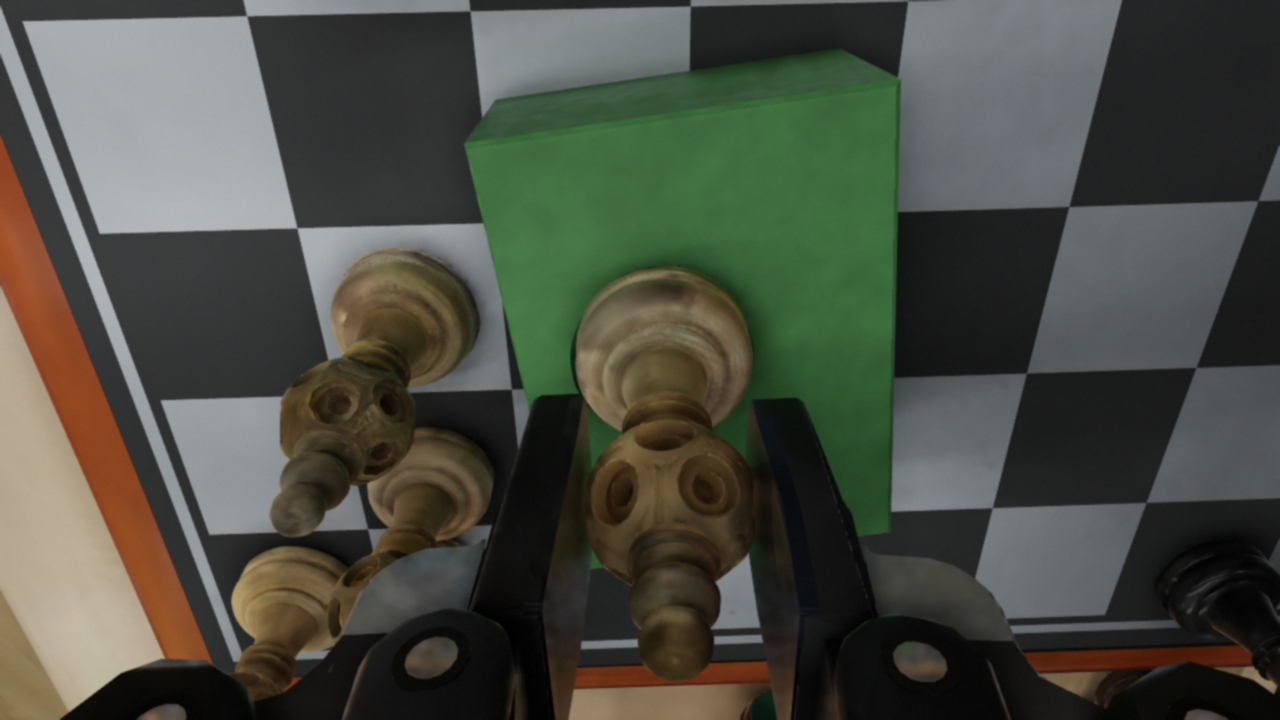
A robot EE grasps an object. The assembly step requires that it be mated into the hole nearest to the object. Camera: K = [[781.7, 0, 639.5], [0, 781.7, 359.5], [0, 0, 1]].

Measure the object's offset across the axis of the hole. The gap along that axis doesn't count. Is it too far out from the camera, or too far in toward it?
Too far in toward the camera, 3.8 mm.
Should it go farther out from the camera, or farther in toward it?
Farther out from the camera, 3.8 mm.
